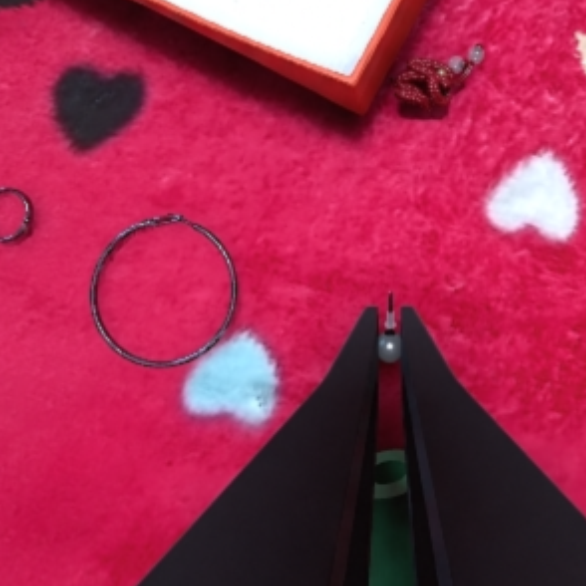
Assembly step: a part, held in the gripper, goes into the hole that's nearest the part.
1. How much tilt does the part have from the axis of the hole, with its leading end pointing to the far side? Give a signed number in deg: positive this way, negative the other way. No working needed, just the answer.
14
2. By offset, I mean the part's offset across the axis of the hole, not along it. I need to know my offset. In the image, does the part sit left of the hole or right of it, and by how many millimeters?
Right of it, 4.1 mm
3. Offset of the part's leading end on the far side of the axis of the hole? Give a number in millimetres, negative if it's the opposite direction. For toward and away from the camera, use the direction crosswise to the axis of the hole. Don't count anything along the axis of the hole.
0.4
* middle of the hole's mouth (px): (388, 471)
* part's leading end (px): (389, 360)
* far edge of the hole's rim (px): (387, 460)
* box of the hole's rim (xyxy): [368, 460, 407, 484]
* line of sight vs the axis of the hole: 61 deg
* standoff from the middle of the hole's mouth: 25.8 mm
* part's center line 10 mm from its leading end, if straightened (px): (383, 320)
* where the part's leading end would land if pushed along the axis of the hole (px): (404, 467)
